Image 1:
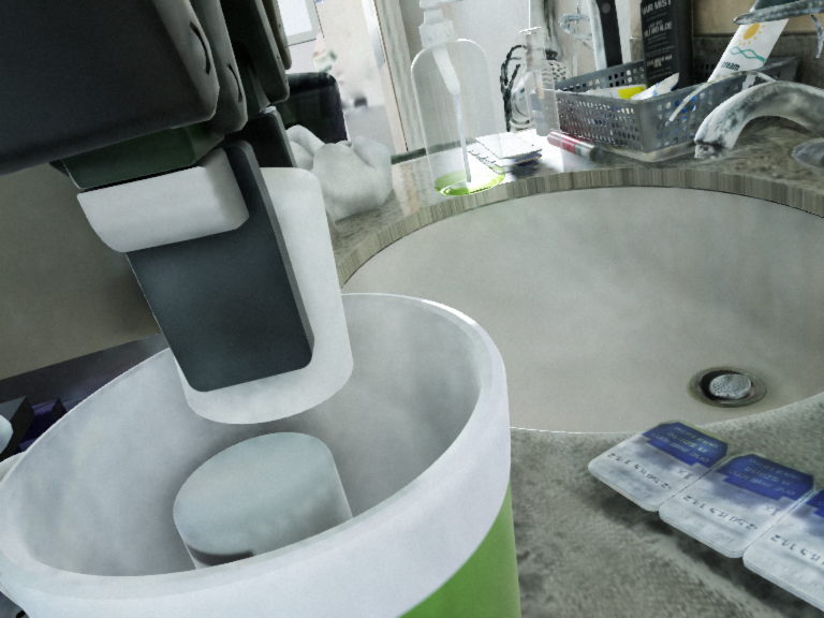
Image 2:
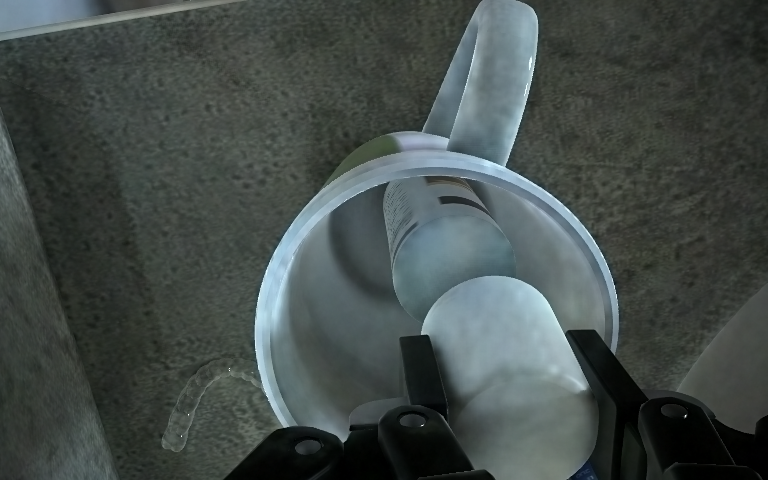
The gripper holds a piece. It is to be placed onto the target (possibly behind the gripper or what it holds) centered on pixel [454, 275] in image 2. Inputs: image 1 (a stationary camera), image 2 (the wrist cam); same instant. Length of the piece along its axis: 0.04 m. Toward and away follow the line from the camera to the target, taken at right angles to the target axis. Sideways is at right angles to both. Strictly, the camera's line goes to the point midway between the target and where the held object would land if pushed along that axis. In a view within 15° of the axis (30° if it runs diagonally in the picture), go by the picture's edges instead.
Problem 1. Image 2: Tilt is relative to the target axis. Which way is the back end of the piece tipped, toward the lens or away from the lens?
Away from the lens

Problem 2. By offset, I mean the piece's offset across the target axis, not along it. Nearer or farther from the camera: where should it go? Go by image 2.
nearer

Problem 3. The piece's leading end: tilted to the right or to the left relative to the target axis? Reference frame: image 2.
right

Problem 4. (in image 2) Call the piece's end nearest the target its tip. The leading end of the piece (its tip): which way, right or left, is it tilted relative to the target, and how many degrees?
Right, 2°
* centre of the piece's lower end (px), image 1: (271, 376)
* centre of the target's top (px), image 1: (251, 478)
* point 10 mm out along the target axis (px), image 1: (236, 440)
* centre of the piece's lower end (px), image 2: (487, 335)
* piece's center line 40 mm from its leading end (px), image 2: (520, 437)
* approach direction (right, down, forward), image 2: [-0.03, -0.30, 0.95]
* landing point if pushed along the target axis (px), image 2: (476, 306)
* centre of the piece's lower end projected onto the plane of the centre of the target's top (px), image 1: (297, 452)
